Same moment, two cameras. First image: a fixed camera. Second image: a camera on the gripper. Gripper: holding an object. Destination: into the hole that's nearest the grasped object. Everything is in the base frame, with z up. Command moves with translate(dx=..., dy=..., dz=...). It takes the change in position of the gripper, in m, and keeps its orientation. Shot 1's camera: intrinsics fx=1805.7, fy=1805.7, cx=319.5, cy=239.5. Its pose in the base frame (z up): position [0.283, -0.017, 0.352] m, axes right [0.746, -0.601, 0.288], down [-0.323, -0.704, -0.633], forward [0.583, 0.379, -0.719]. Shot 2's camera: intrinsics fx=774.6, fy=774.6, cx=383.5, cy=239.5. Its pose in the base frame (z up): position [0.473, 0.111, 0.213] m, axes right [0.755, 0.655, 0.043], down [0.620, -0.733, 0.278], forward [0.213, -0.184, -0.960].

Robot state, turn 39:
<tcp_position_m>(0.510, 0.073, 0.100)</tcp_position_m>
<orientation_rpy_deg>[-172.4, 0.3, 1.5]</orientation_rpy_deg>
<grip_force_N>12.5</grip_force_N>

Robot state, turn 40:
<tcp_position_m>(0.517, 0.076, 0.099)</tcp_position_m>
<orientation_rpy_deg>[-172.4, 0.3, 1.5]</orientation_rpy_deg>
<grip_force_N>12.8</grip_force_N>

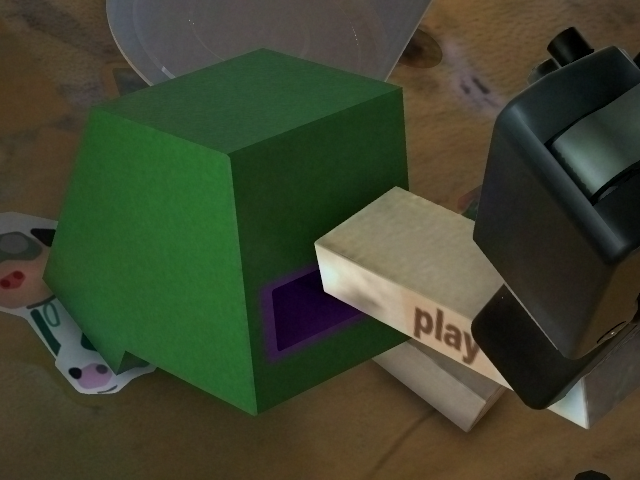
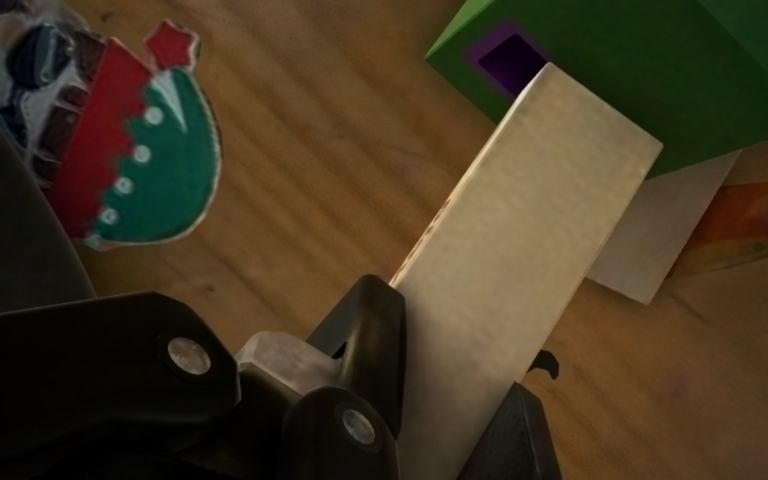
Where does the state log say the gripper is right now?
(0.517, 0.076, 0.099)
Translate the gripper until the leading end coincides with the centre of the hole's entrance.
translate(dx=-0.005, dy=-0.001, dz=-0.018)
